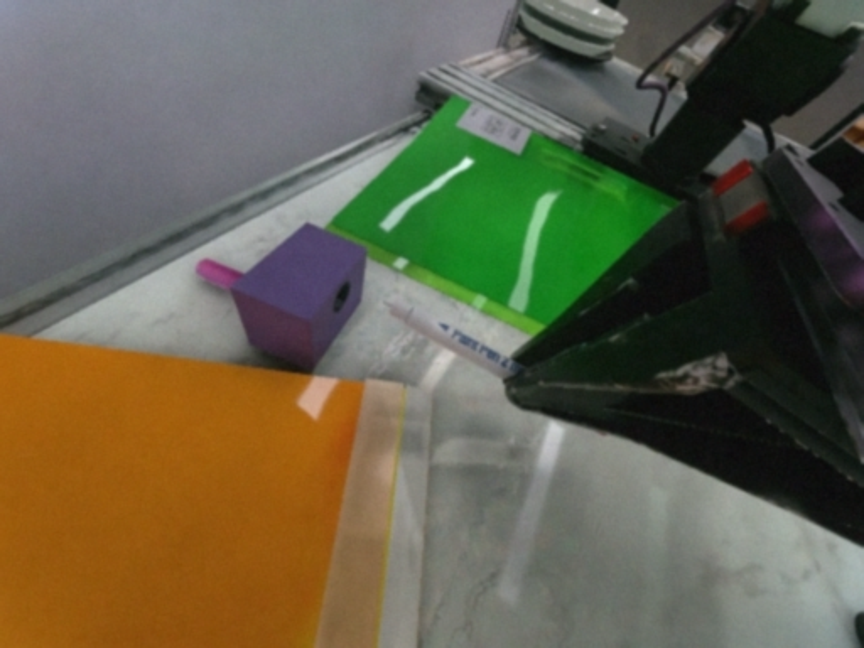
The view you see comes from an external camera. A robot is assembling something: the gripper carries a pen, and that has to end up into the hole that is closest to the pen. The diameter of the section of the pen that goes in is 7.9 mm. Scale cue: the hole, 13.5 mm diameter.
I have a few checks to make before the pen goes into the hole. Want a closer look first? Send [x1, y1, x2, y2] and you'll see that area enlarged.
[300, 230, 470, 400]
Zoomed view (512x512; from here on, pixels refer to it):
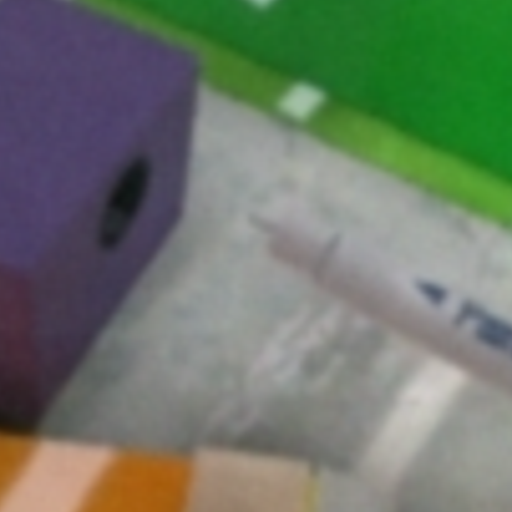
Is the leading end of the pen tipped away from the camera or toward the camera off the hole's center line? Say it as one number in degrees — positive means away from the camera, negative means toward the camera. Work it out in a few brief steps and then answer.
If it were straight, the pen would be seen about 80° from end-on
It's seen about 76° from end-on
Its back end leans 80 - 76 = 4° toward the camera, so its leading end points away from the camera
So: +4
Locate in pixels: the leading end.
(248, 212)
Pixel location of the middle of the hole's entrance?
(125, 202)
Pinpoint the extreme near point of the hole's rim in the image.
(111, 198)
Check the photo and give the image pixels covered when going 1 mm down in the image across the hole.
6.6
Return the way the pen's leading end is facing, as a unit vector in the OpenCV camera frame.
[-0.87, -0.48, 0.06]
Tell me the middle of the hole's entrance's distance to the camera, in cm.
14.3 cm
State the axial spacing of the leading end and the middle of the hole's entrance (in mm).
18.8 mm
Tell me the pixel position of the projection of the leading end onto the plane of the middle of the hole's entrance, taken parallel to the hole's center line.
(128, 161)
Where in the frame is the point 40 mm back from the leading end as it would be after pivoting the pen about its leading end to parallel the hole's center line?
(504, 321)
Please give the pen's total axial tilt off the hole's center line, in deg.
7°
